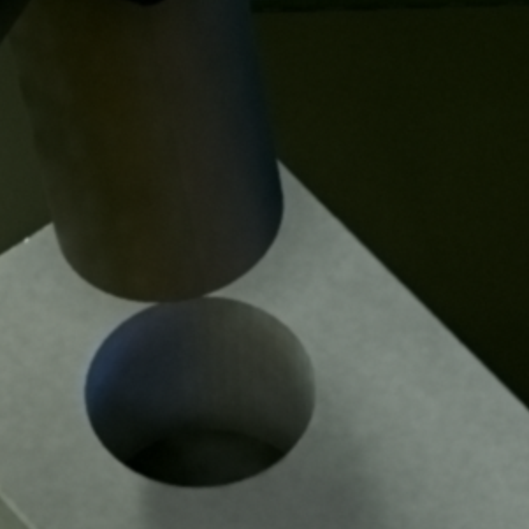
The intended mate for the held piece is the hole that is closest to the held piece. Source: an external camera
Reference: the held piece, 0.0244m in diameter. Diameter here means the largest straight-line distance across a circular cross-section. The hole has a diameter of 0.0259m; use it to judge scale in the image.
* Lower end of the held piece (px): (169, 214)
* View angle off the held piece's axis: 41 degrees
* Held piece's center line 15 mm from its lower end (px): (149, 120)
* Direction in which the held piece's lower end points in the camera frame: [0.09, 0.58, 0.81]
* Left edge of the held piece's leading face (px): (55, 228)

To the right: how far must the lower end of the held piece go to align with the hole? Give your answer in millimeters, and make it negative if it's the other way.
2.1

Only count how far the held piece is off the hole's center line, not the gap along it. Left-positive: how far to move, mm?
-2.1 mm

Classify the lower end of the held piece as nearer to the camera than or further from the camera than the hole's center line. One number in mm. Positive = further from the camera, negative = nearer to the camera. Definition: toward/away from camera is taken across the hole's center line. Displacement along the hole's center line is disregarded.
2.0

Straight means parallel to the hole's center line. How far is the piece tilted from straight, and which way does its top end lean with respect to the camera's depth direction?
4 degrees, top end away from the camera

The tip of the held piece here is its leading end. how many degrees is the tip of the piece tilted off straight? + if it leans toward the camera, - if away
+4°
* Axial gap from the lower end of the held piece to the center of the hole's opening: 30.4 mm
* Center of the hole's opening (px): (200, 390)
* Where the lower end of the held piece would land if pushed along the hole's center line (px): (180, 377)

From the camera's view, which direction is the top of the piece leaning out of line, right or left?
Left

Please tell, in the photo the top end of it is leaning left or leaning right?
left
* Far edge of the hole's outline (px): (194, 296)
